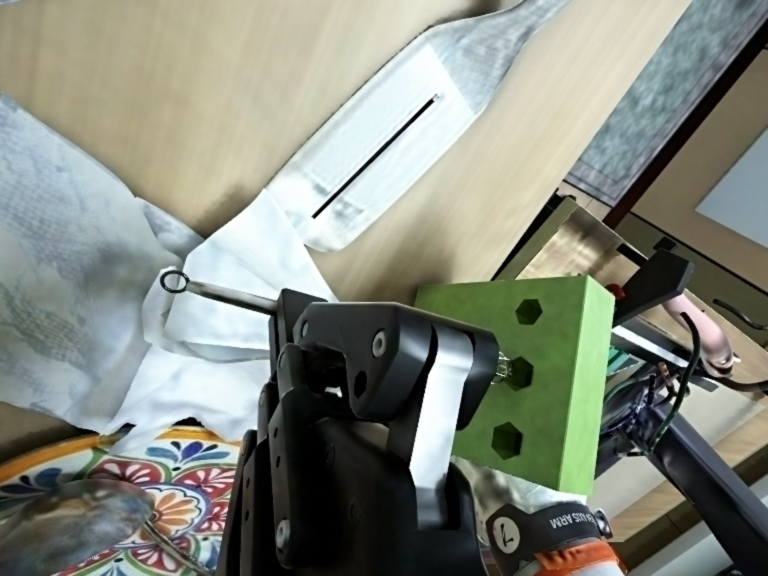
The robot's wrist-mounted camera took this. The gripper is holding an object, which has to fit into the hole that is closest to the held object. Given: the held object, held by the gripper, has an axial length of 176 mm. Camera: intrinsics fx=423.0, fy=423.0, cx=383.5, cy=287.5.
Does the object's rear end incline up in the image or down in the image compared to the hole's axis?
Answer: down
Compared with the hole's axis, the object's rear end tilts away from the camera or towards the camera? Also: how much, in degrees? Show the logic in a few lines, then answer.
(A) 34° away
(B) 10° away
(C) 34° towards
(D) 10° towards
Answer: Leading end at (509, 370)
50 mm back along its center line: (436, 351)
If it were straight, that would be at (451, 345)
The difference has a component of 13.3 px away from the camera
At about 1.51 px/mm, that's 13.3 / 1.51 = 8.8 mm
Its rear end leans asin(8.8 / 50) = 10° that way, so its leading end points towards the camera
=> B
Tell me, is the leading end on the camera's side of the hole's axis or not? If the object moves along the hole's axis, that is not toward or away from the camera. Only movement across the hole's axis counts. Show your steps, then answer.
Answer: Leading end at (509, 370), hole at (517, 373)
Gap along the axis ≈ 2.6 mm
Pushed straight in, it lands at (512, 371)
Its miss has a component of 5.7 px away from the camera
Scale that way ≈ 1.61 px/mm
Offset = 5.7 / 1.61 = 3.5 mm
=> no
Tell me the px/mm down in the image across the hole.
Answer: 1.8
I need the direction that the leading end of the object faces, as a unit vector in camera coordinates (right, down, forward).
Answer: [0.86, 0.28, 0.43]
